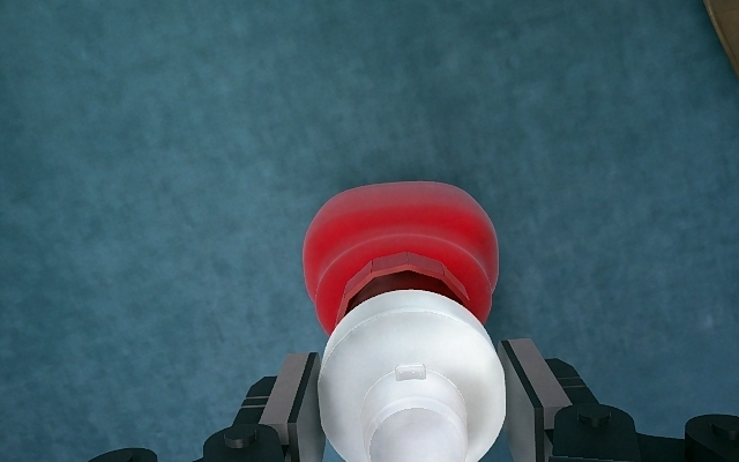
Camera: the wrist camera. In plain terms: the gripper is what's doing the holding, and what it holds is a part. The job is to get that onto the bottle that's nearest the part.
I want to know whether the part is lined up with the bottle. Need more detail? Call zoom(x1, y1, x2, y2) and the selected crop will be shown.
zoom(220, 132, 550, 462)
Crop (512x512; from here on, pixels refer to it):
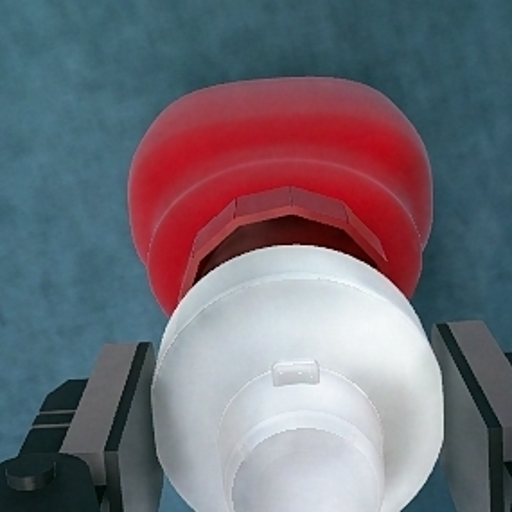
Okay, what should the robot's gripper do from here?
Move the part 6 mm closer to the camera. Then push it straight on.
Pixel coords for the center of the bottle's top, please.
(288, 313)
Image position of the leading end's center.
(293, 374)
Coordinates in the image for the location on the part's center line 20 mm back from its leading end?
(299, 435)
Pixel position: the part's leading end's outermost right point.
(430, 364)
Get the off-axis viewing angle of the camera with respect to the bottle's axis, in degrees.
20
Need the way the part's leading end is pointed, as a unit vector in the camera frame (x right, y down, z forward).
[0.02, -0.21, 0.98]
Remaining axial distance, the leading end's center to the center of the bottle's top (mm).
10 mm
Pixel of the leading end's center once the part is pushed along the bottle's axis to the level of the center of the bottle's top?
(291, 349)
